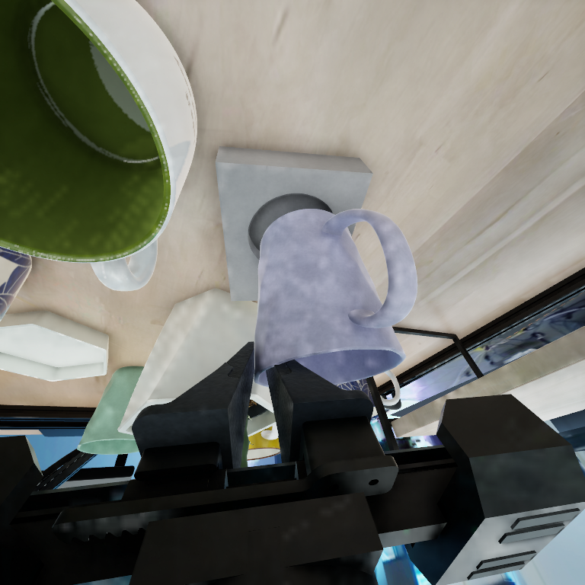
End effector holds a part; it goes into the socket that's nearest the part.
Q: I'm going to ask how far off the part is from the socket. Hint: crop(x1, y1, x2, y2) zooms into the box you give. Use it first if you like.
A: crop(180, 130, 460, 410)
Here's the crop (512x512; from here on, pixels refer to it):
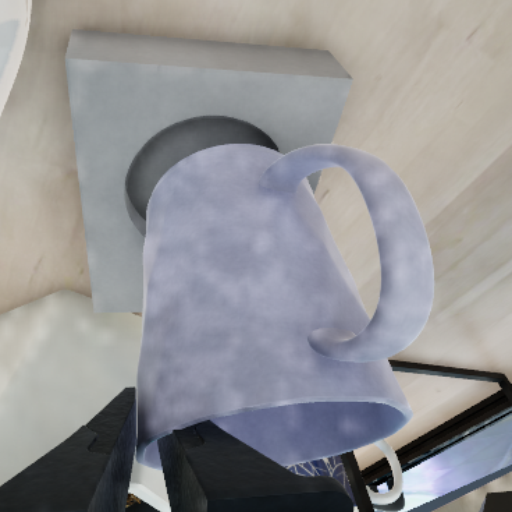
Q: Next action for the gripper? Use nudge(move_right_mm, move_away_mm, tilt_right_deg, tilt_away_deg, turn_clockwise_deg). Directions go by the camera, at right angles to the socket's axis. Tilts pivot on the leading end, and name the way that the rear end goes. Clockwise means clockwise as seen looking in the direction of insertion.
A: nudge(-7.4, -3.3, 3, -10, 0)
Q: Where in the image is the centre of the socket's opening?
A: (207, 195)
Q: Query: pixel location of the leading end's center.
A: (227, 208)
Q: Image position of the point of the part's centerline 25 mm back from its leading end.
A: (236, 253)
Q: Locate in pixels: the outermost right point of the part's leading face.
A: (306, 191)
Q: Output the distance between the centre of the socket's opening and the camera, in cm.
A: 19.8 cm
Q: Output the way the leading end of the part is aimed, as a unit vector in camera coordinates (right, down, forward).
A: [-0.11, -0.85, 0.52]
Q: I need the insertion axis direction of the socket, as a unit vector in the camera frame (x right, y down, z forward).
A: [-0.12, -0.73, 0.67]
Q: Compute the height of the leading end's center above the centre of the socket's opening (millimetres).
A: 7.6 mm
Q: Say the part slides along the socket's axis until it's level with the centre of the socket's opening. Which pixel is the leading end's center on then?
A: (225, 197)
